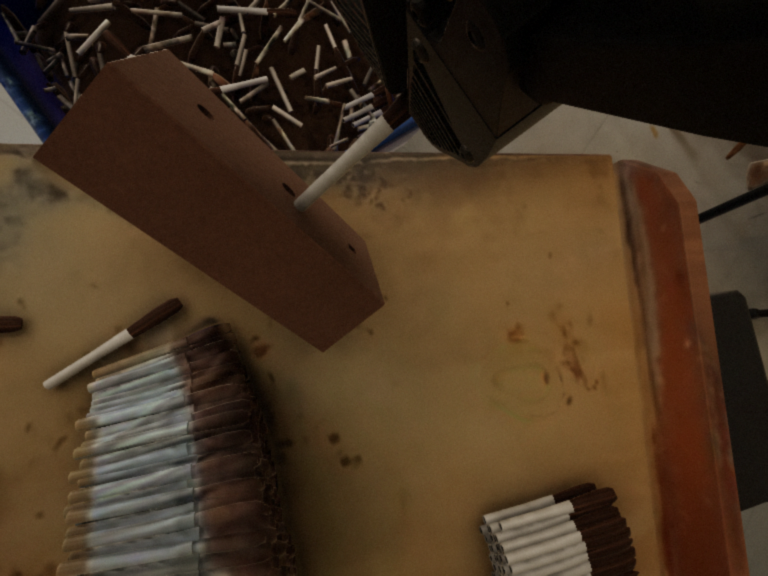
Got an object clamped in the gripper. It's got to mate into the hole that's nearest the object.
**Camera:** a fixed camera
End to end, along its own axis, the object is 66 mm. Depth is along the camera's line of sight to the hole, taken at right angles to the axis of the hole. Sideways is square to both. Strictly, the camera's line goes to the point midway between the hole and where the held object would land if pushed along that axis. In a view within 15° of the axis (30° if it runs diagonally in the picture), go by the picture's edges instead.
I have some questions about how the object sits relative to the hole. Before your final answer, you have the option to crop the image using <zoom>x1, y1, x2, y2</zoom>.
<zoom>260, 150, 400, 290</zoom>
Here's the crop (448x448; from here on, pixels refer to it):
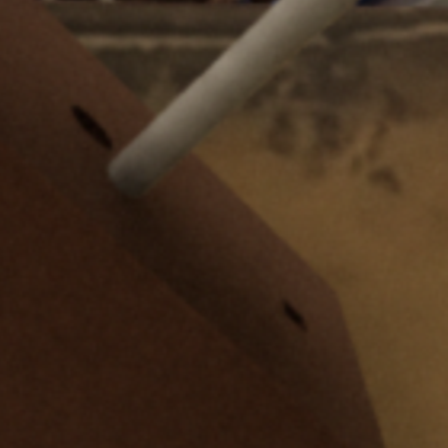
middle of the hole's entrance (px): [92, 127]
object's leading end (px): [123, 182]
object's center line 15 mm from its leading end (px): [223, 88]
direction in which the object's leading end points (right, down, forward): [-0.75, 0.56, 0.36]
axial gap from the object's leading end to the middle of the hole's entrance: 1.0 mm
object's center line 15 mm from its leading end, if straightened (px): [227, 86]
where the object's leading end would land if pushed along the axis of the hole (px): [116, 188]
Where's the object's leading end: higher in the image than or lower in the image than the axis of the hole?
lower
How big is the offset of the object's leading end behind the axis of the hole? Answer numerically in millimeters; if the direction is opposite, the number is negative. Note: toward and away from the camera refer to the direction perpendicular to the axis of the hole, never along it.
-9.7
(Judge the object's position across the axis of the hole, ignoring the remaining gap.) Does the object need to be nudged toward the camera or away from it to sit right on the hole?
Away from it
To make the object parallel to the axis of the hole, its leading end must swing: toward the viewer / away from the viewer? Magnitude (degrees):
7.0° toward
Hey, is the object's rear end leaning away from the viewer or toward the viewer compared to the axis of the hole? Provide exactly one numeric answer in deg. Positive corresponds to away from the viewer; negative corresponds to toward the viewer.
-7.0
